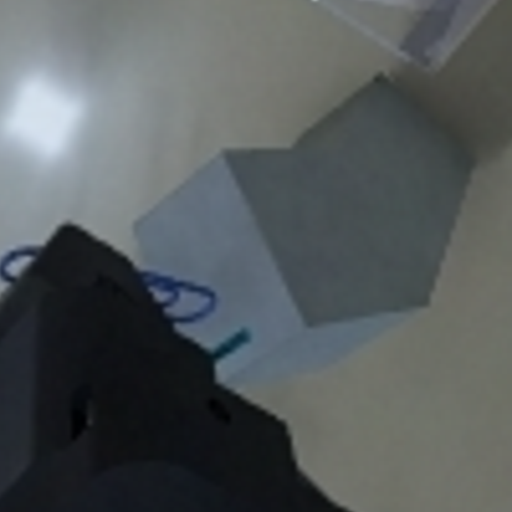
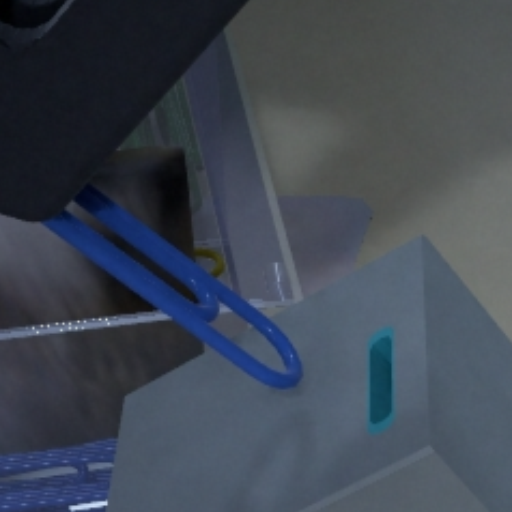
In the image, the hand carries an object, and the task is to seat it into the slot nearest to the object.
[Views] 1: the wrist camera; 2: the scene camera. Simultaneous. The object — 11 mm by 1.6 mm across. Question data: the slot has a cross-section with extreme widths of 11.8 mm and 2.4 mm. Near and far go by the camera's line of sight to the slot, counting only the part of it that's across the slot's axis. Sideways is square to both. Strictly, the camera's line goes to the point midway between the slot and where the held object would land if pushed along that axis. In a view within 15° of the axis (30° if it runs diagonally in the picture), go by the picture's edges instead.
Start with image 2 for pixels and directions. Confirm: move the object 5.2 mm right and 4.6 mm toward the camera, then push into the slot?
No. Swing the object's tail end 10.2° right and 11.9° toward the camera, pivoting on its leading end. Turn it 8.5° clockwise, as seen from its tail end. Then make that move, and push it straight in.
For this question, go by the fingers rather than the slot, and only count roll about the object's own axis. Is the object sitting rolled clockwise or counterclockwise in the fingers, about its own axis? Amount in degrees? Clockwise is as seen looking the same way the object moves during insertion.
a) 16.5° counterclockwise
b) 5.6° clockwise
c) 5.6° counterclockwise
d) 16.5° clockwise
b
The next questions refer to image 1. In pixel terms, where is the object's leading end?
[209, 311]
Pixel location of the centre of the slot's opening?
[229, 346]
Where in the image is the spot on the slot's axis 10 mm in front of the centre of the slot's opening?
[193, 352]
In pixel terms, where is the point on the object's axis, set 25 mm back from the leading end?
[114, 286]
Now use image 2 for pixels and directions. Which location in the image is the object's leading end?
[301, 376]
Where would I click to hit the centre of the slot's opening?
[380, 378]
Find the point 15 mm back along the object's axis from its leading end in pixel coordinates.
[170, 279]
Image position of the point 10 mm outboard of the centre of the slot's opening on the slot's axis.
[316, 306]
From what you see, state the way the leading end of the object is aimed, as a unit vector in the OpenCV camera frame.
[0.72, 0.57, 0.40]
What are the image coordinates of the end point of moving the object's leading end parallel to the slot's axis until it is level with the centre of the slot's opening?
[320, 397]
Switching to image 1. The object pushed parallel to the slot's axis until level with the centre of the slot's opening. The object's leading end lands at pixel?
[220, 309]
